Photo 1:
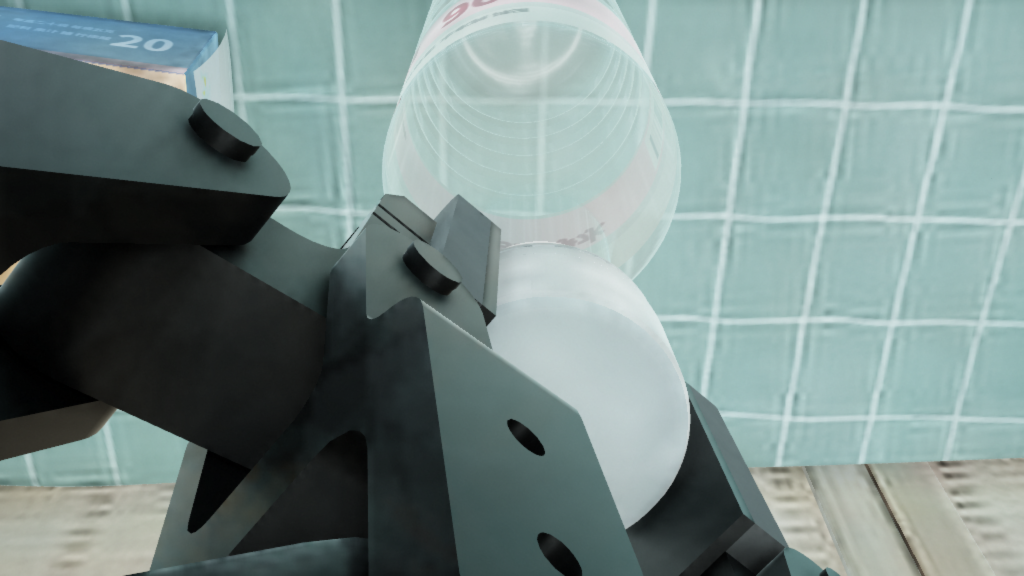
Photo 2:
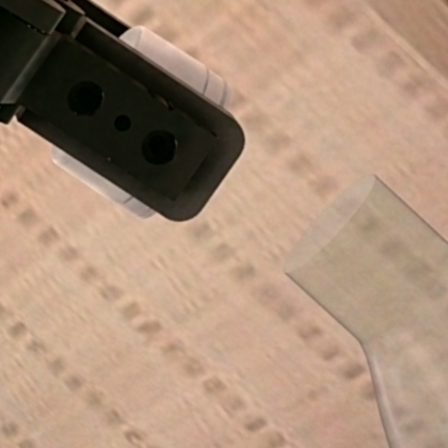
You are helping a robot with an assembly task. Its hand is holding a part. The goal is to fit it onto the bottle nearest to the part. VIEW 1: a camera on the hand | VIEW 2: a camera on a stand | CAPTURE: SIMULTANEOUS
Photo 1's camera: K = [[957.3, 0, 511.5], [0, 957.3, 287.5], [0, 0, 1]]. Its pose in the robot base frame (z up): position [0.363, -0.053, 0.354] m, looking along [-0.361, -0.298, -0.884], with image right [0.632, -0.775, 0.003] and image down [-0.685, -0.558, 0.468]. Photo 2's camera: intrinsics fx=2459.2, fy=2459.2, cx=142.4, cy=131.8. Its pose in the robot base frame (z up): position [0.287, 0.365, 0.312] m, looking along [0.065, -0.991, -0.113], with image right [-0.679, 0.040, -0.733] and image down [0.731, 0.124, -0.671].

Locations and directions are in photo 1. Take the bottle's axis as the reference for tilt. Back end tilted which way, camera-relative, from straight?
Toward the camera.

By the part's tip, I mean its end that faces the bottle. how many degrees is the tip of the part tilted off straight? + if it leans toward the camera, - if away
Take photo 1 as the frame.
-11°

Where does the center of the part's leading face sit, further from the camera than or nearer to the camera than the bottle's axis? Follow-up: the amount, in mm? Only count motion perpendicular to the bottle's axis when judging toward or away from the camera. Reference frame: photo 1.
Nearer, 11.1 mm

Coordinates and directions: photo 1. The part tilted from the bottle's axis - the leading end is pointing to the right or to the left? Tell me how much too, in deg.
Left, 1°

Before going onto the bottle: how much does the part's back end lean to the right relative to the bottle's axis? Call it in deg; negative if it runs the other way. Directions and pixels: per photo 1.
+1

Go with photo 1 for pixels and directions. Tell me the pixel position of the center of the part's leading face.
[540, 358]

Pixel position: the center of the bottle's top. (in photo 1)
[539, 313]

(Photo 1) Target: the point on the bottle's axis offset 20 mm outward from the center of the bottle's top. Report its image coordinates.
[542, 382]

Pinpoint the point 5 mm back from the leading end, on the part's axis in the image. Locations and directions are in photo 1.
[542, 373]

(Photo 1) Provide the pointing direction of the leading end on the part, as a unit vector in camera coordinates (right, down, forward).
[-0.01, -0.30, 0.96]

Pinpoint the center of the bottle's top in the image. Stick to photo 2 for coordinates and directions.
[328, 223]

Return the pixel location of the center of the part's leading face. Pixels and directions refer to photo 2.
[184, 150]

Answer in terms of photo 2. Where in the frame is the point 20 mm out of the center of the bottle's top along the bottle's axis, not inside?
[253, 154]

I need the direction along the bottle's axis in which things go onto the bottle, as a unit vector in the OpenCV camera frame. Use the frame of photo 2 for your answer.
[0.73, 0.67, 0.11]

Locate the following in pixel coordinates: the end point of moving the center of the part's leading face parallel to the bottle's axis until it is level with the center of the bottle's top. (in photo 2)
[304, 260]

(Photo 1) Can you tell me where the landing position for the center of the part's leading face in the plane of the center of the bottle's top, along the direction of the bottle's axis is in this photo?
[535, 252]

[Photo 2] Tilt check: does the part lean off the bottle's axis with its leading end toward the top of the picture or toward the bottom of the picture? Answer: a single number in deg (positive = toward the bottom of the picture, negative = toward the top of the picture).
-9

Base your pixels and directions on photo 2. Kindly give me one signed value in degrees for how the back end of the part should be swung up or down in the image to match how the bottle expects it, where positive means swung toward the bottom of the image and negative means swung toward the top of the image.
-9°
